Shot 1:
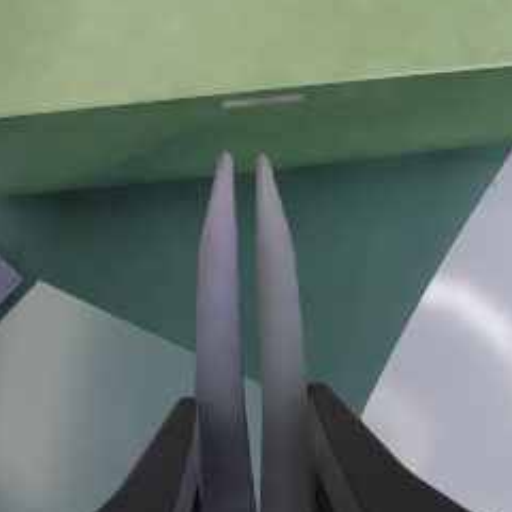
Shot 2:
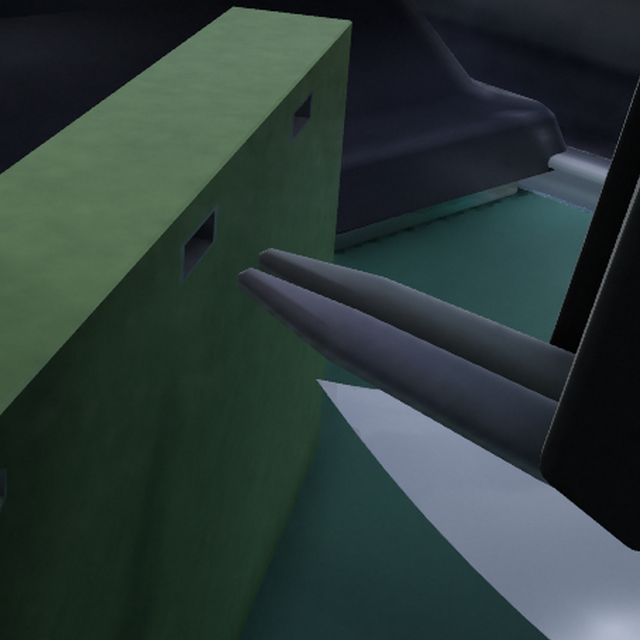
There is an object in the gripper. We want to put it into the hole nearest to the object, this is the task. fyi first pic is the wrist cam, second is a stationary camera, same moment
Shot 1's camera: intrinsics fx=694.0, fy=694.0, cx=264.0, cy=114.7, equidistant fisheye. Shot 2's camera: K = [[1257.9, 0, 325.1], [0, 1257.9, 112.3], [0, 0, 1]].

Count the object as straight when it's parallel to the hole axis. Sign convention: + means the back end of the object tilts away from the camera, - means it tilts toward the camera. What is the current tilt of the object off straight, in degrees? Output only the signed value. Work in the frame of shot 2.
+3
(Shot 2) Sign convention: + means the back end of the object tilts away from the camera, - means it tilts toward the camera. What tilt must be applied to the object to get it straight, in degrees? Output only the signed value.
-3
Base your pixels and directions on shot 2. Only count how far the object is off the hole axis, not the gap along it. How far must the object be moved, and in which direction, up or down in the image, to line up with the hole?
1.6 mm up
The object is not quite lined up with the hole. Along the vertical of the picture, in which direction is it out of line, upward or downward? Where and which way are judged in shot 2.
Downward
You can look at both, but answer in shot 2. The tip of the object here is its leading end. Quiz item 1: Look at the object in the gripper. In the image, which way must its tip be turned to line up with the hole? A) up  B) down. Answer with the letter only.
B
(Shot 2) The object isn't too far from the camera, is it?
No, it isn't.
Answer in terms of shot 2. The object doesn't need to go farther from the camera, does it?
Yes, it does.
